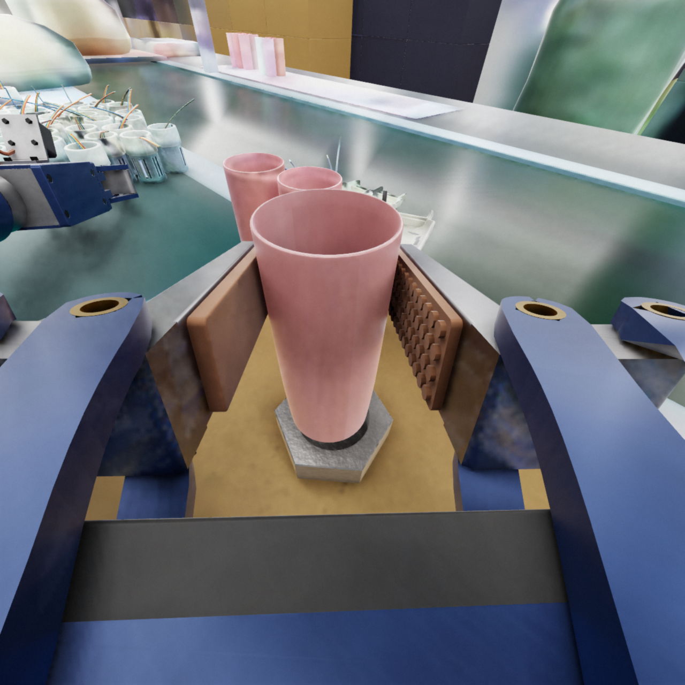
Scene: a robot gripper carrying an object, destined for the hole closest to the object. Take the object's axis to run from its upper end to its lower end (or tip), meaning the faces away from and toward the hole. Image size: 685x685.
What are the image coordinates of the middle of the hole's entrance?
(333, 414)
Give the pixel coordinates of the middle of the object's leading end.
(329, 407)
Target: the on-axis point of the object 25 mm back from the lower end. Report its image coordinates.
(329, 376)
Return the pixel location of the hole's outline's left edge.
(297, 414)
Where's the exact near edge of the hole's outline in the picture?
(333, 450)
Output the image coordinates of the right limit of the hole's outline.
(369, 415)
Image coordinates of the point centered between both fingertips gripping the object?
(328, 276)
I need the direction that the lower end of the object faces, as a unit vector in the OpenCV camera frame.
[-0.03, 0.68, 0.73]
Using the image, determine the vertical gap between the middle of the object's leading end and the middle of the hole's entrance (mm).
13.6
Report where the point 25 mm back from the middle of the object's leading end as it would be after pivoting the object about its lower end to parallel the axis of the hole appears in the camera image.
(329, 377)
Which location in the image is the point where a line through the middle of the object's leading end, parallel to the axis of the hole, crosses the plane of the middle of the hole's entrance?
(329, 421)
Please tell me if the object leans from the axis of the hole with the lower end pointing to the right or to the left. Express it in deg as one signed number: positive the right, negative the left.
1
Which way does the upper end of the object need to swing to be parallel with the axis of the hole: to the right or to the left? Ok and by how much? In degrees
1° right
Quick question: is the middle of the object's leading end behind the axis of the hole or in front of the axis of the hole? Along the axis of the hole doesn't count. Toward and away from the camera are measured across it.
In front
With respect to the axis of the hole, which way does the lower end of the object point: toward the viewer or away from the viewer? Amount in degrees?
1° toward
